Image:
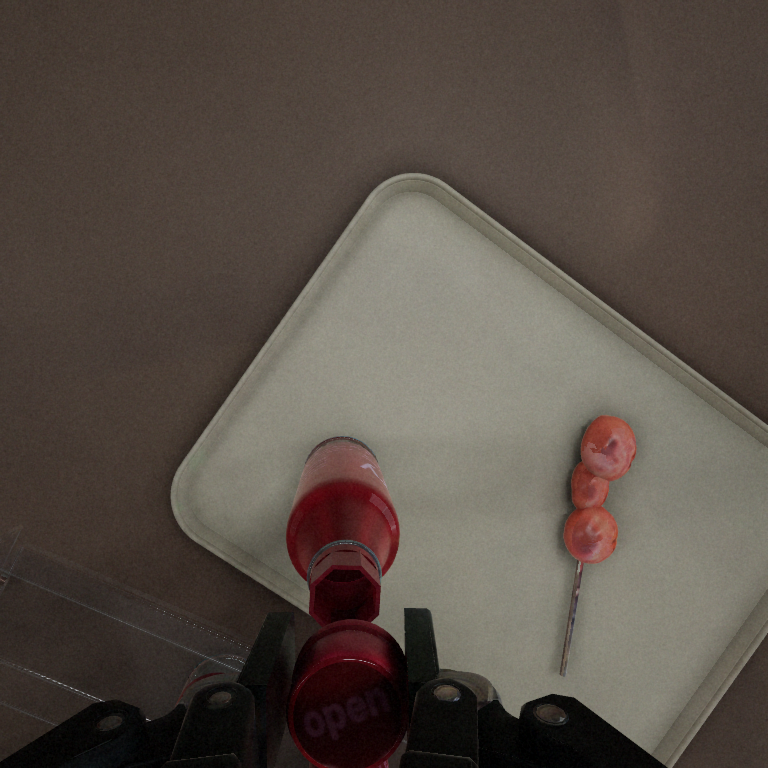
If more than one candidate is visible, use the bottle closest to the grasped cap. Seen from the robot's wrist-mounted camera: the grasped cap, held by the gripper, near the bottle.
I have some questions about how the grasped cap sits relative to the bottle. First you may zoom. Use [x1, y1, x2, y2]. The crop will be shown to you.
[200, 478, 490, 768]
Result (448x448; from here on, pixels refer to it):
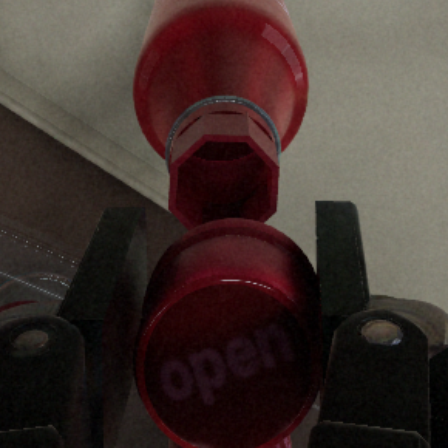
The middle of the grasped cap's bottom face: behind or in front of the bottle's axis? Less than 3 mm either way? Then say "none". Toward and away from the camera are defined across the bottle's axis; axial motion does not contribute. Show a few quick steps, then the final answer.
Leading end at (233, 307), bottle at (223, 188)
Gap along the axis ≈ 37.0 mm
Pushed straight on, it lands at (229, 205)
Its miss has a component of 17.6 px away from the viewer
Scale that way ≈ 4.73 px/mm
Offset = 17.6 / 4.73 = 3.7 mm
Answer: behind
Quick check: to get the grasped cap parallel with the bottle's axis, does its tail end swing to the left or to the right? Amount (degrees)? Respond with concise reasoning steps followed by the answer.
Leading end at (233, 307)
10 mm back along its center line: (230, 339)
If it were straight, that would be at (235, 343)
The difference has a component of 4.7 px to the left
At about 6.55 px/mm, that's 4.7 / 6.55 = 0.7 mm
Its tail end leans asin(0.7 / 10) = 4° that way, so its leading end points to the right
Answer: 4 deg right
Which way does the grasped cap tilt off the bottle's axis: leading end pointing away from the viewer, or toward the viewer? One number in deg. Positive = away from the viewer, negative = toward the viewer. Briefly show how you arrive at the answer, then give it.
If it were straight, the grasped cap would be seen about 30° from end-on
It's seen about 27° from end-on
Its tail end leans 30 - 27 = 3° toward the viewer, so its leading end points away from the viewer
Answer: 3
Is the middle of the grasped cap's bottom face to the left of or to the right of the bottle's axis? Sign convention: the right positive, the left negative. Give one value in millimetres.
1.1
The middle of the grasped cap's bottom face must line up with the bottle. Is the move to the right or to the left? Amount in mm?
1.1 mm left
